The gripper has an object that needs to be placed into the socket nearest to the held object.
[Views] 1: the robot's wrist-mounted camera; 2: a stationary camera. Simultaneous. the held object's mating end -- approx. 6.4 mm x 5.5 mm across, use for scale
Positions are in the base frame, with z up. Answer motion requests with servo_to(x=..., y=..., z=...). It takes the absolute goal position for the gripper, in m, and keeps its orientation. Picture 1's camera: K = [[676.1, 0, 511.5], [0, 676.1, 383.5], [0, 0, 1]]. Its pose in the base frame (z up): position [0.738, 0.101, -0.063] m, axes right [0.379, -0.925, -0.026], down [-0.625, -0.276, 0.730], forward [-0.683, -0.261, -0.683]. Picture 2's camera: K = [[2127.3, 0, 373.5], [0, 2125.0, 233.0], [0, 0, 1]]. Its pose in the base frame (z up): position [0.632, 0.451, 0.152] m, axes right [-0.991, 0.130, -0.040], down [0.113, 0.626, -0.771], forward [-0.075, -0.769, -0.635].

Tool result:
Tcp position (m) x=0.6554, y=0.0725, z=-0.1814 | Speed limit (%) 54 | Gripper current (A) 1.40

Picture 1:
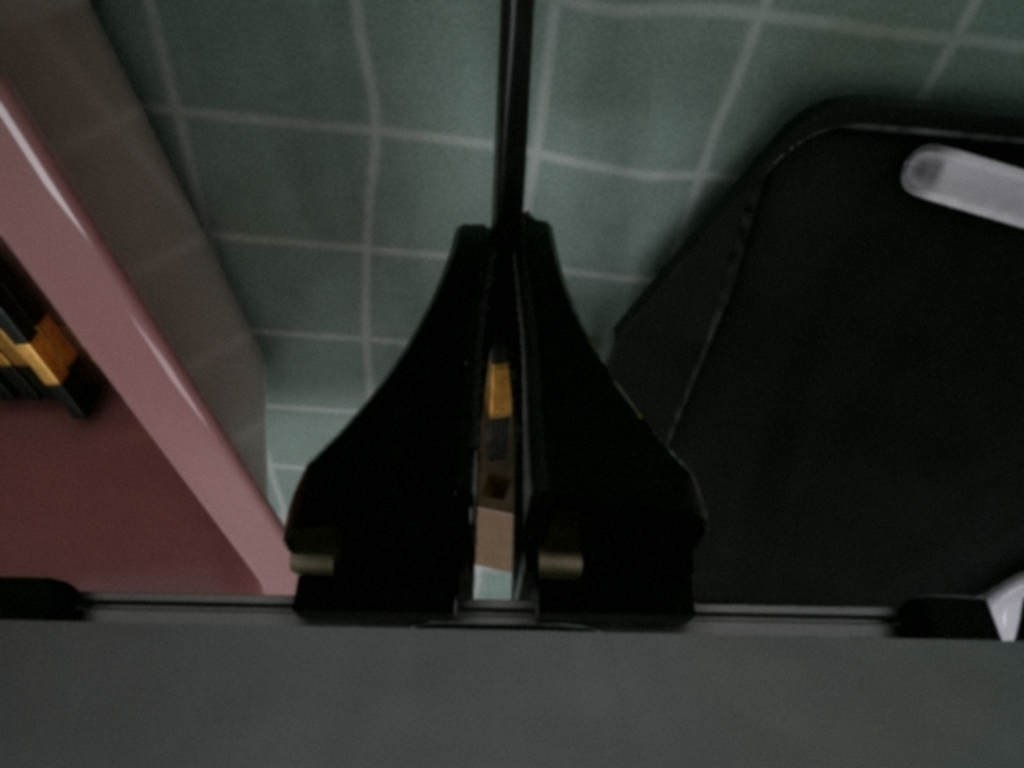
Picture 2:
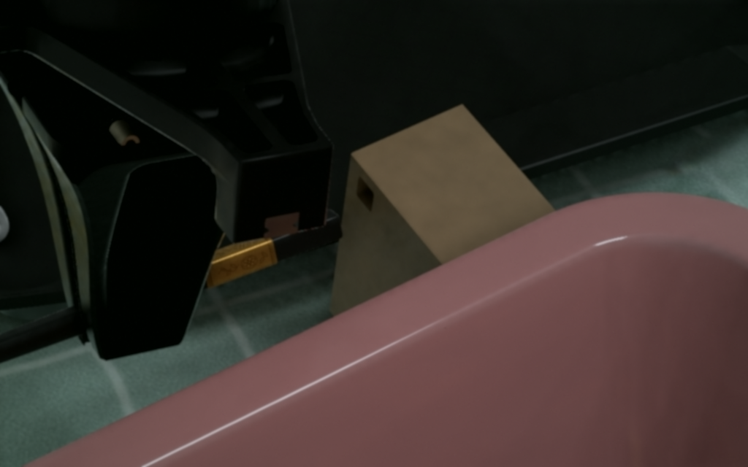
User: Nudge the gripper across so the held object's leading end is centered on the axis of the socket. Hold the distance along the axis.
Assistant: servo_to(x=0.6553, y=0.0728, z=-0.1762)
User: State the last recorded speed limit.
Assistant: 54%
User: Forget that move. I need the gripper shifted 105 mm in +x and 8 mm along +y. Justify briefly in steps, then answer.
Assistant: Now at x=0.6554, y=0.0725, z=-0.1814
Move by x=0.1050, y=0.0080, z=0.0000
x: 0.6554 + 0.1050 = 0.7604
y: 0.0725 + 0.0080 = 0.0805
z: -0.1814 + 0.0000 = -0.1814
Answer: servo_to(x=0.7604, y=0.0805, z=-0.1814)
